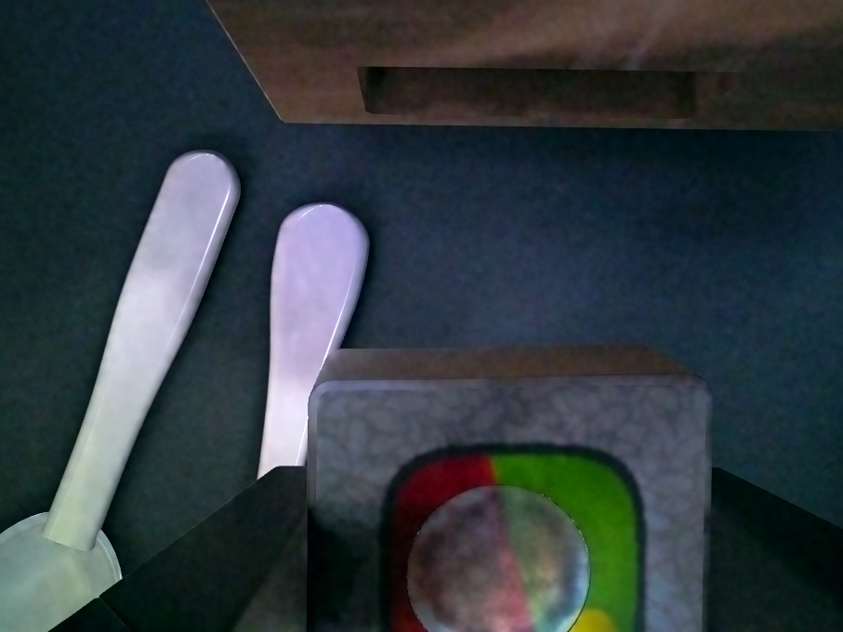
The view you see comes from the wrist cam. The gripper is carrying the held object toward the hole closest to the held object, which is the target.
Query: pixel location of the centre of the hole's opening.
(540, 95)

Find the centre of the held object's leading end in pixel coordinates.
(501, 357)

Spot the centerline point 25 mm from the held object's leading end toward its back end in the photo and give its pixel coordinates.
(500, 601)

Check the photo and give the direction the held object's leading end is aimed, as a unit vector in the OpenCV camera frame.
[0.00, -1.00, -0.07]

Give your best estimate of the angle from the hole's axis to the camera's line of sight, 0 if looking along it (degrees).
77 deg

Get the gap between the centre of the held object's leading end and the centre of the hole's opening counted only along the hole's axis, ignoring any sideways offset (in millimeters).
28 mm

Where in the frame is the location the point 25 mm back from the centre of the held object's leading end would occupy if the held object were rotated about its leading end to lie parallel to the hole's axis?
(499, 610)

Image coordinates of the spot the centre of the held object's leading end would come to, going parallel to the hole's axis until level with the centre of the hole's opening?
(503, 78)

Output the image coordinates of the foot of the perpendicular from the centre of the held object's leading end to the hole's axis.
(538, 356)

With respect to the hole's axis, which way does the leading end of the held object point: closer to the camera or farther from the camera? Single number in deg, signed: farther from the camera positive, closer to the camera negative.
-7

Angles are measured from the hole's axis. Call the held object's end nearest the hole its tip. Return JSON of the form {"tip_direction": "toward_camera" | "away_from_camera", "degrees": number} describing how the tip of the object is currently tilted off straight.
{"tip_direction": "toward_camera", "degrees": 7}

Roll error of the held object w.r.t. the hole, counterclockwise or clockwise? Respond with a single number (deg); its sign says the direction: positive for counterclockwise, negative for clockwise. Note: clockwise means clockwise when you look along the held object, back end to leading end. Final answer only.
-1

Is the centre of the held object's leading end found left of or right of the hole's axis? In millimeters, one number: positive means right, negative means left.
-4

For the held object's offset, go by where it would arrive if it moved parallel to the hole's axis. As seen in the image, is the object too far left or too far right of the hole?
Too far left

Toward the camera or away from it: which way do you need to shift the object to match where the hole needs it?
Away

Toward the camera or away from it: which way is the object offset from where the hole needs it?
Toward

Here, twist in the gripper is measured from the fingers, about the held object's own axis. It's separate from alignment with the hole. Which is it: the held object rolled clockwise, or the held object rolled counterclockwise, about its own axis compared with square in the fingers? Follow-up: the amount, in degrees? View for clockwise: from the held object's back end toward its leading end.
0 deg

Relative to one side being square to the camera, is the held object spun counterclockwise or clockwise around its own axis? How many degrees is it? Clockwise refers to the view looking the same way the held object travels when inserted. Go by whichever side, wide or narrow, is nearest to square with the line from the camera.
Clockwise, 6 deg
